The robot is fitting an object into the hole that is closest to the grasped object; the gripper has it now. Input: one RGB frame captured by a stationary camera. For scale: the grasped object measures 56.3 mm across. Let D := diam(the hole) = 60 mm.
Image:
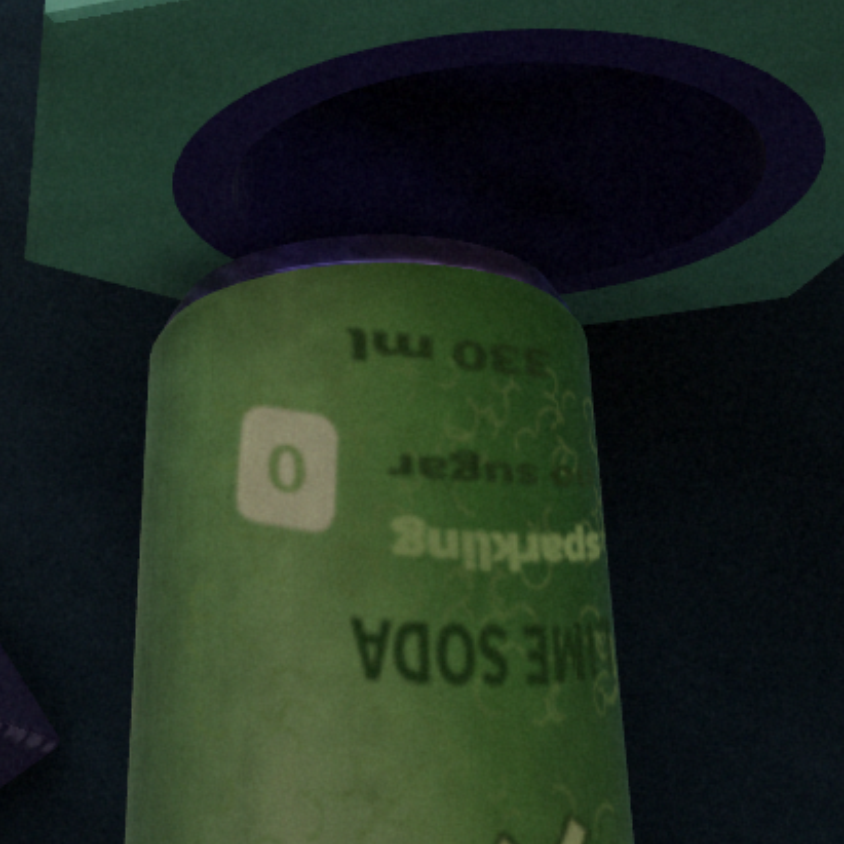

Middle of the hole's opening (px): (500, 190)
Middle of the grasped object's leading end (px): (370, 307)
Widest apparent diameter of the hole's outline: 532 px
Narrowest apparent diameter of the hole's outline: 220 px
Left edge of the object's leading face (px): (179, 316)
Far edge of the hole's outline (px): (495, 284)
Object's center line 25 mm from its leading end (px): (374, 496)
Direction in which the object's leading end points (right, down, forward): [-0.06, -0.87, 0.49]
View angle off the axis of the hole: 66°
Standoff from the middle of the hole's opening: 0.05 cm
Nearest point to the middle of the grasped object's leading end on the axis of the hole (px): (500, 194)
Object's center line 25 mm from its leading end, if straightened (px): (374, 497)
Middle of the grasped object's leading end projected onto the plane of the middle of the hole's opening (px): (369, 303)
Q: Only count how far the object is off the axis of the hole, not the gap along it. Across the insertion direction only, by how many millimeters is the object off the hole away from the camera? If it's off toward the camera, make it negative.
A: +35.0 mm
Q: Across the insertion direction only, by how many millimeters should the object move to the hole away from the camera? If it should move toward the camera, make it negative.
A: -35.0 mm
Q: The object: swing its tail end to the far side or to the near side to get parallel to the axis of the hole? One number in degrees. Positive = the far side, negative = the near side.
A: 1
